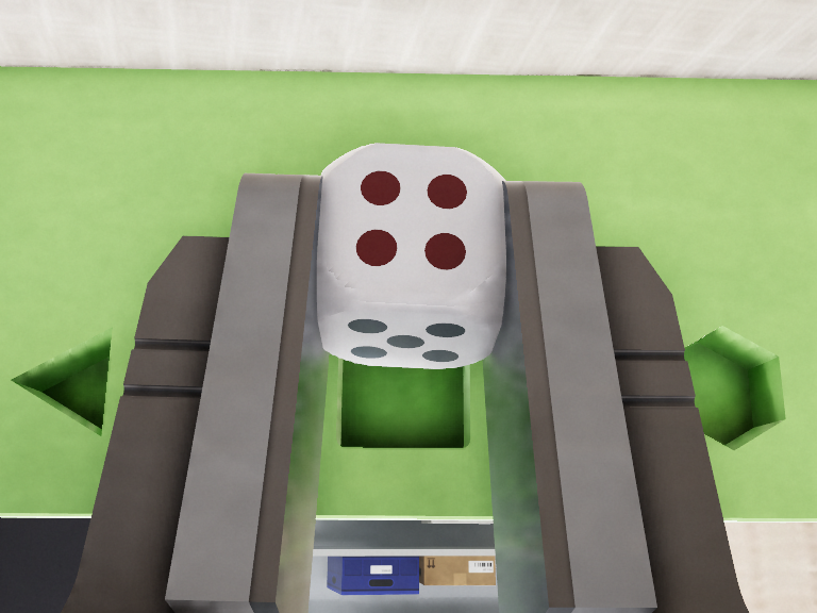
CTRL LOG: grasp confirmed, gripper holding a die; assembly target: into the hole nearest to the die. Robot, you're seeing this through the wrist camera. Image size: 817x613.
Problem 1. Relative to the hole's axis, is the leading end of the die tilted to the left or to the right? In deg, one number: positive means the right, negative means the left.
0
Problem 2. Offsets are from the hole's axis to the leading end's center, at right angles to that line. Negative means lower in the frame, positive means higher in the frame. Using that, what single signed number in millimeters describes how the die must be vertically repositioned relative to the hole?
-4.8 mm
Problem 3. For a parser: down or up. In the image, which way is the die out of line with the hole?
up
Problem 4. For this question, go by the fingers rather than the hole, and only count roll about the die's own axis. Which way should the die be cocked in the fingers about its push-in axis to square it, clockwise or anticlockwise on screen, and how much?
anticlockwise, 2°
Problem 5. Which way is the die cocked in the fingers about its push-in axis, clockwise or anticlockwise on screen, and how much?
clockwise, 2°
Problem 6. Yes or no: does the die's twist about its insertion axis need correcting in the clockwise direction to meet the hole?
No
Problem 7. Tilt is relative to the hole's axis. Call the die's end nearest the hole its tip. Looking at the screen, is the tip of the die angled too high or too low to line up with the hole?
Too low
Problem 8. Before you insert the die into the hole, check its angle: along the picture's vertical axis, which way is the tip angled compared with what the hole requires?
Down
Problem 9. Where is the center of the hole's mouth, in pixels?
(403,383)
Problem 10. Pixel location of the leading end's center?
(407,297)
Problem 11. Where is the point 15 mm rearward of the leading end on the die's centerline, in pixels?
(411,228)
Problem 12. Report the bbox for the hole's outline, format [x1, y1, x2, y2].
[335, 321, 470, 448]
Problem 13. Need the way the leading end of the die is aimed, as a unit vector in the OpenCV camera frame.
[-0.03, 0.38, 0.92]
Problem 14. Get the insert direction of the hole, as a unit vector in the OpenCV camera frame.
[-0.02, 0.26, 0.97]
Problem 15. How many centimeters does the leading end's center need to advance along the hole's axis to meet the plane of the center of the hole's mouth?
Unclear from nearly end-on: roughly 1.50 to 2.70 cm. A side view would help.
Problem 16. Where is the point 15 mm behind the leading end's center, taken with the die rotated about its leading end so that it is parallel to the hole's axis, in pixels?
(410,250)
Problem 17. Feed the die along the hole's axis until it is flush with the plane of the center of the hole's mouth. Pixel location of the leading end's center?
(403,347)
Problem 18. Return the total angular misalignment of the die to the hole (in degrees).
8°
